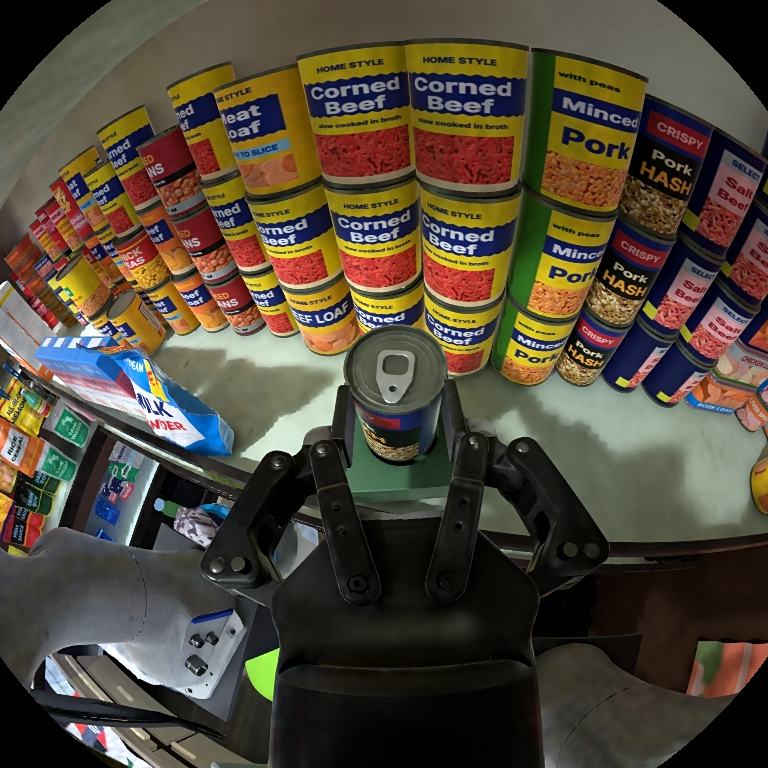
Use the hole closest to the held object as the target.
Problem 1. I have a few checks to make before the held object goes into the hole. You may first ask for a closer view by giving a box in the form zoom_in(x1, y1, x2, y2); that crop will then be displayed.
zoom_in(320, 300, 530, 510)
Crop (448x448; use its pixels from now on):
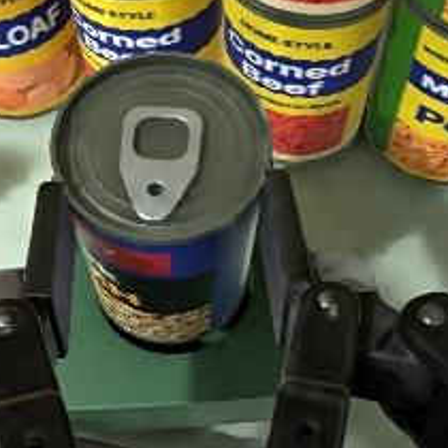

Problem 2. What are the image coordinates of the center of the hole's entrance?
(173, 278)

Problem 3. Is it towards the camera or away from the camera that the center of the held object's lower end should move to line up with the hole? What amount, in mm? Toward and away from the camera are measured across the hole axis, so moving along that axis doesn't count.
0 mm

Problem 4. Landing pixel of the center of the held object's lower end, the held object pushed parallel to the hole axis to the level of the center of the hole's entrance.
(172, 278)

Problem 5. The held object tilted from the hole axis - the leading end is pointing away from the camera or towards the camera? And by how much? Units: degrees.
away, 3°

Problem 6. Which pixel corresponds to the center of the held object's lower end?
(170, 269)

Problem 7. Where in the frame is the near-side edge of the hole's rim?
(188, 352)

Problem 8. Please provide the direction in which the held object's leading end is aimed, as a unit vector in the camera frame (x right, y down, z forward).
[0.07, 0.49, 0.87]

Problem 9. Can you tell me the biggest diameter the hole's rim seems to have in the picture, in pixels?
159 px

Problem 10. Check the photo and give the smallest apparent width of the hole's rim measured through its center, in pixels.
144 px

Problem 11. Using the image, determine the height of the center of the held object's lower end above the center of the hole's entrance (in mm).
7 mm

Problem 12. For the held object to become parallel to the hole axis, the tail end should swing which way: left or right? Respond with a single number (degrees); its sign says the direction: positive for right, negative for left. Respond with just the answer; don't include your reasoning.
-3

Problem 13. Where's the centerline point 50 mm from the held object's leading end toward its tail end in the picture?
(165, 201)
